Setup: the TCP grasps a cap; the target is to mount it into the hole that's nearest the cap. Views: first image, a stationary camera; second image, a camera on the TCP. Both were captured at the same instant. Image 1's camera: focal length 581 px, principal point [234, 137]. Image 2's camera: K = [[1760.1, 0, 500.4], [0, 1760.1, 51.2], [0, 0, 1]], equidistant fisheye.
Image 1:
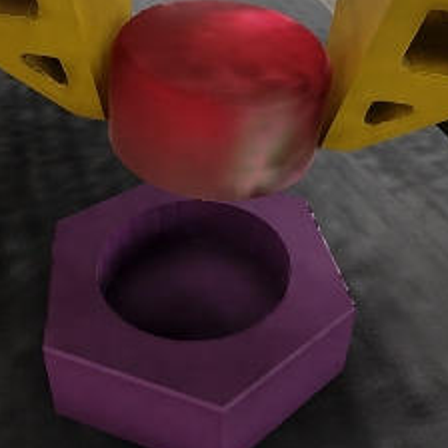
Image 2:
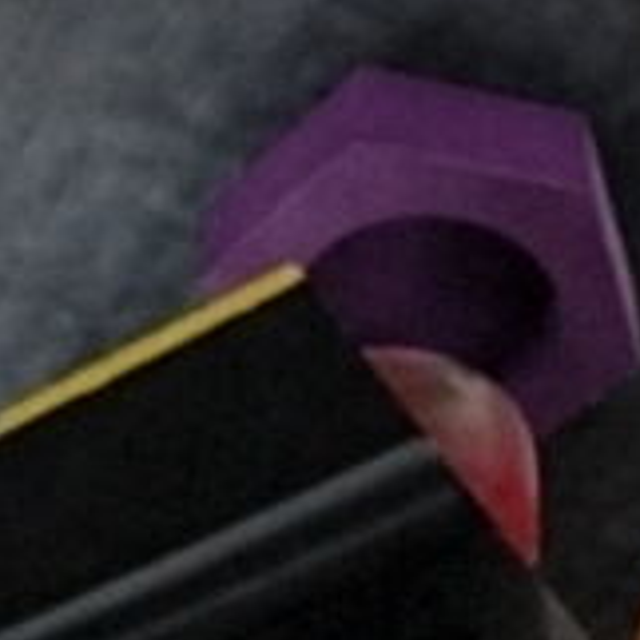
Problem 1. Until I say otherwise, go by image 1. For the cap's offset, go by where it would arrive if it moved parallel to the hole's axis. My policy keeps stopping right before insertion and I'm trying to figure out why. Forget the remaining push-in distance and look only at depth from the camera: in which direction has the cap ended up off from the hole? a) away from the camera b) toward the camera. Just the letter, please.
a
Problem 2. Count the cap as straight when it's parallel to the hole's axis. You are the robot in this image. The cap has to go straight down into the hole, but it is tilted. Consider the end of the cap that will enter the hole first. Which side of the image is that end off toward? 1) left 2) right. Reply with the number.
1
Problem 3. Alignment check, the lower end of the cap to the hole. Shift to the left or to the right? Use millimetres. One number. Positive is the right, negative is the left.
-2.7
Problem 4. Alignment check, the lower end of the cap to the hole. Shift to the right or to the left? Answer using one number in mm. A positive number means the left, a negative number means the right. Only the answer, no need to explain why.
+2.7
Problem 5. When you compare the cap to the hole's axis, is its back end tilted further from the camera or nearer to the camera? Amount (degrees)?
nearer, 3°
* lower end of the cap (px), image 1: [213, 136]
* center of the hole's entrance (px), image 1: [195, 260]
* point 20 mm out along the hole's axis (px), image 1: [195, 170]
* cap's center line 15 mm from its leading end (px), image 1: [224, 53]
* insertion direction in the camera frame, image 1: [-0.04, 0.84, 0.54]
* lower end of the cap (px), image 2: [391, 457]
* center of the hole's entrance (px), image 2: [425, 325]
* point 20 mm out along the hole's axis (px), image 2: [424, 434]
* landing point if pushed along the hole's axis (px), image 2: [395, 320]
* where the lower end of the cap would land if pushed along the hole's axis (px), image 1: [210, 250]
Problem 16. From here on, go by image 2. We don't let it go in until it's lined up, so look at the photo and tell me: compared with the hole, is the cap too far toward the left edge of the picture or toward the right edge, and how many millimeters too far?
Toward the left edge, 3.7 mm
